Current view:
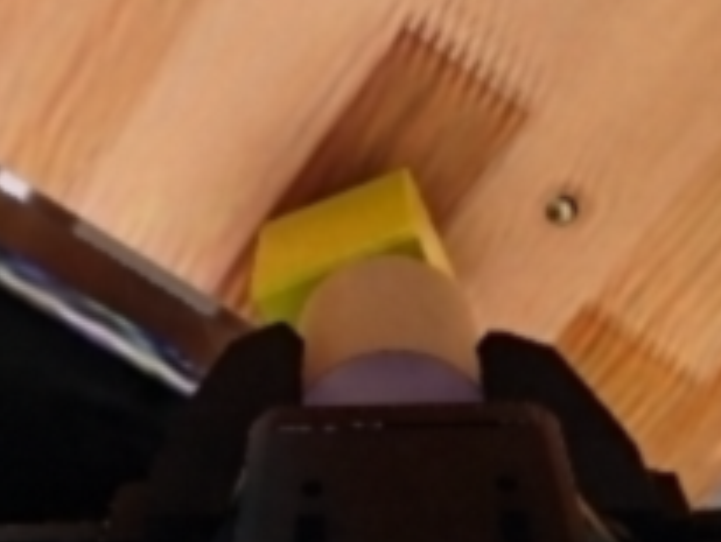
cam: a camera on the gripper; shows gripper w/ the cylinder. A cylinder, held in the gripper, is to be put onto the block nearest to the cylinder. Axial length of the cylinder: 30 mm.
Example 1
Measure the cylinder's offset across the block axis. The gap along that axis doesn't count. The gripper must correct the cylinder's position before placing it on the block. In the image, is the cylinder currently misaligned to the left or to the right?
To the right
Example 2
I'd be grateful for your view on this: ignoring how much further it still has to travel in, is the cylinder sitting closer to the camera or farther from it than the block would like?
closer
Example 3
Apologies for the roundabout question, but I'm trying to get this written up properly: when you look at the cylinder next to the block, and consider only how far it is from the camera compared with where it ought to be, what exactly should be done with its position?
Move it farther from the camera
